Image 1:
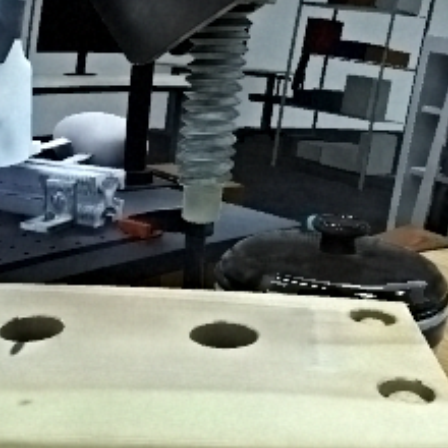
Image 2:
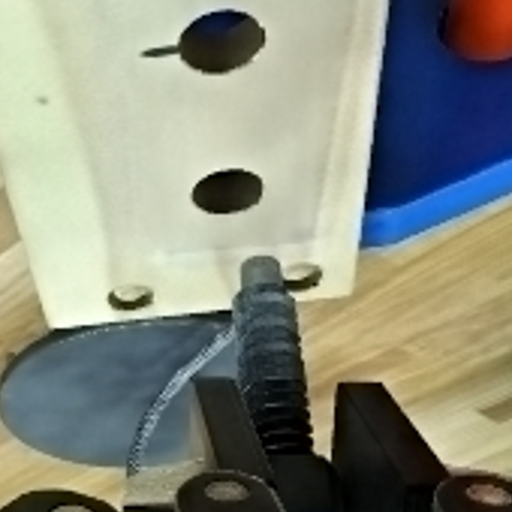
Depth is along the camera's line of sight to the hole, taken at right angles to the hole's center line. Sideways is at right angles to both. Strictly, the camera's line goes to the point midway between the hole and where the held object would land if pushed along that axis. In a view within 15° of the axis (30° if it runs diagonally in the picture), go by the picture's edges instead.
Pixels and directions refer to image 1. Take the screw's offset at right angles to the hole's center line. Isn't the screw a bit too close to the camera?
No
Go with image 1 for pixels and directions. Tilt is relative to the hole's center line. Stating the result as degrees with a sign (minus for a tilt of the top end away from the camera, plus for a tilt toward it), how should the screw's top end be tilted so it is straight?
-3°
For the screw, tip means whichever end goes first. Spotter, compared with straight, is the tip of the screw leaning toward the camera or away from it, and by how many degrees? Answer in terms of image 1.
Away from the camera, 3°
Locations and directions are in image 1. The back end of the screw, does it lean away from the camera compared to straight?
No
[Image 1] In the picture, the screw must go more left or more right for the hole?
More right
